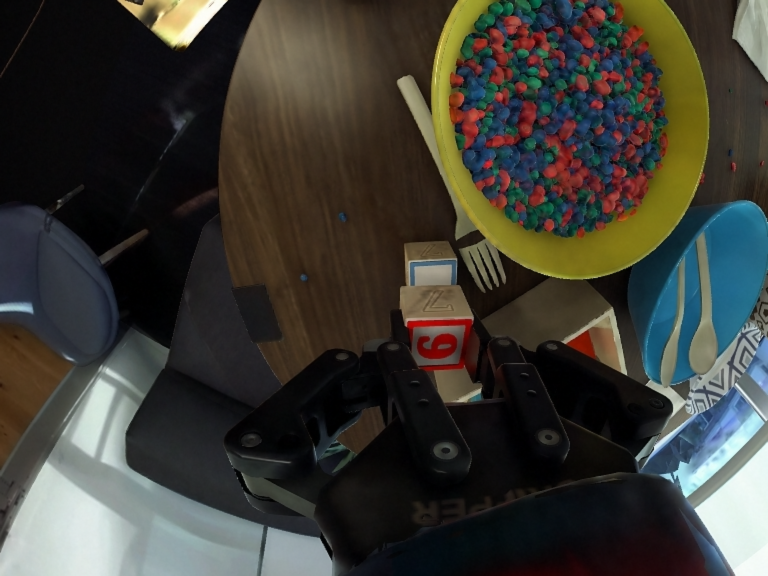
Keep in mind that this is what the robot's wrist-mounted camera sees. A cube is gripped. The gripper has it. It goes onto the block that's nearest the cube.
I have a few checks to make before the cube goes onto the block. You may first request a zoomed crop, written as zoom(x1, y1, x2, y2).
zoom(350, 220, 510, 380)
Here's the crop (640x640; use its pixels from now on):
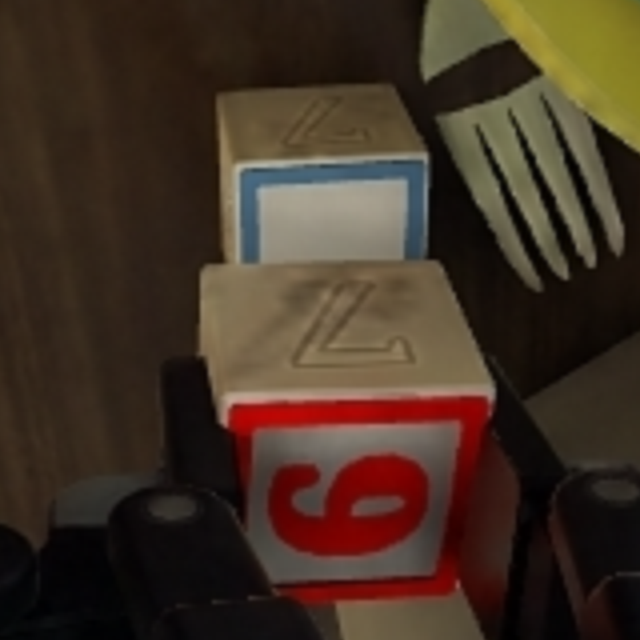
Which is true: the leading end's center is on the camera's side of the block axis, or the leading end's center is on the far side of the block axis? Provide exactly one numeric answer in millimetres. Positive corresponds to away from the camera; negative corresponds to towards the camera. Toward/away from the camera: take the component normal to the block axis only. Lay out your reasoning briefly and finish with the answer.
Leading end at [313, 361], block at [333, 250]
Gap along the axis ≈ 34.6 mm
Pushed straight on, it lands at [279, 236]
Its miss has a component of 29.6 px towards the camera
Scale that way ≈ 5.75 px/mm
Offset = 29.6 / 5.75 = 5.1 mm
So: -5.1
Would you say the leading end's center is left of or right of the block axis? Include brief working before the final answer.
Leading end at [313, 361], block at [333, 250]
Gap along the axis ≈ 34.6 mm
Pushed straight on, it lands at [279, 236]
Its miss has a component of 47.7 px left
Scale that way ≈ 6.58 px/mm
Offset = 47.7 / 6.58 = 7.2 mm
So: Left
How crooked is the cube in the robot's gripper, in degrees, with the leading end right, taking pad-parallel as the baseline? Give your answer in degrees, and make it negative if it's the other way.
0
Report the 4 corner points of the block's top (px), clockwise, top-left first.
[238, 171], [428, 159], [420, 324], [242, 337]
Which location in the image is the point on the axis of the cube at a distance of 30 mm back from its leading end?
[351, 507]
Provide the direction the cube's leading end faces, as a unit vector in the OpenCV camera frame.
[-0.03, -0.49, 0.87]
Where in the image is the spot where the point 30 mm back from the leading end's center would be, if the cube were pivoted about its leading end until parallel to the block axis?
[352, 506]
